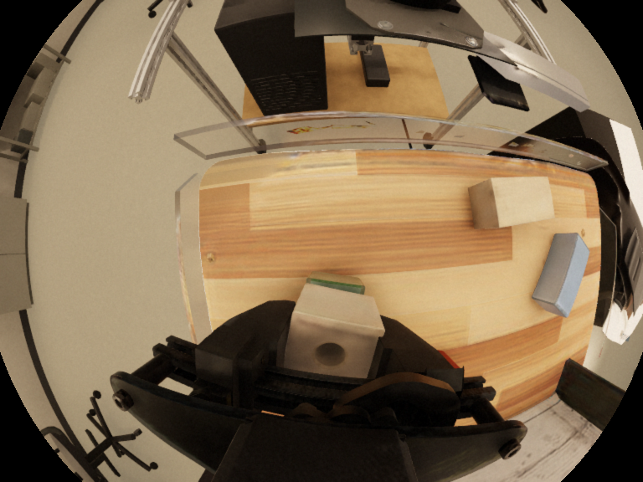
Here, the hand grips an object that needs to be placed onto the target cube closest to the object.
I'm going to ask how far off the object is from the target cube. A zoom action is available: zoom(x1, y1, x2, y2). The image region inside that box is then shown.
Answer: zoom(260, 250, 400, 390)
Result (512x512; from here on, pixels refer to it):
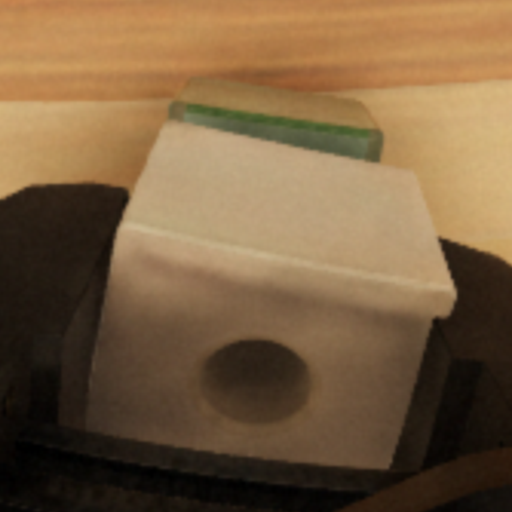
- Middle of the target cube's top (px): (261, 222)
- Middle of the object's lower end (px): (264, 250)
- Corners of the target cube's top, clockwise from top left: (170, 100), (386, 131), (348, 333), (142, 303)
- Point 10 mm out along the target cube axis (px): (260, 245)
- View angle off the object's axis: 28°
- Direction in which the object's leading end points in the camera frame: [0.08, -0.16, 0.98]
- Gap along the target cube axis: 11.5 mm
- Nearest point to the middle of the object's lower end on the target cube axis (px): (260, 249)
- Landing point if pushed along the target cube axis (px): (265, 223)
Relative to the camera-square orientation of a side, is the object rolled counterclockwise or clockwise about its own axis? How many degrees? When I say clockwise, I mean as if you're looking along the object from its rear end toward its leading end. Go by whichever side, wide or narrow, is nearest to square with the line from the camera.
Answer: 9° clockwise
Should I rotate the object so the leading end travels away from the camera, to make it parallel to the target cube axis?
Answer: Yes
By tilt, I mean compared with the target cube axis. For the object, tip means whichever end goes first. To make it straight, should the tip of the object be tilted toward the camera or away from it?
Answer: The tip should be tilted 9° away from the camera.
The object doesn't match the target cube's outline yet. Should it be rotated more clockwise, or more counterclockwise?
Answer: It should be rotated more counterclockwise.
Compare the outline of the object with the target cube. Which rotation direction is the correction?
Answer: Counterclockwise
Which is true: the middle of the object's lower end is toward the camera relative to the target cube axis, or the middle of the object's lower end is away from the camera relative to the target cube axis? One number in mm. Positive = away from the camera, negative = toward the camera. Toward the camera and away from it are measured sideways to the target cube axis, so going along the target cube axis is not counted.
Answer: 0.1
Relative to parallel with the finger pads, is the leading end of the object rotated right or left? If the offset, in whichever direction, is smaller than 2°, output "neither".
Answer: neither
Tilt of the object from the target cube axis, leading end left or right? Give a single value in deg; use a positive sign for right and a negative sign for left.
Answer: 1
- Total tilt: 9°
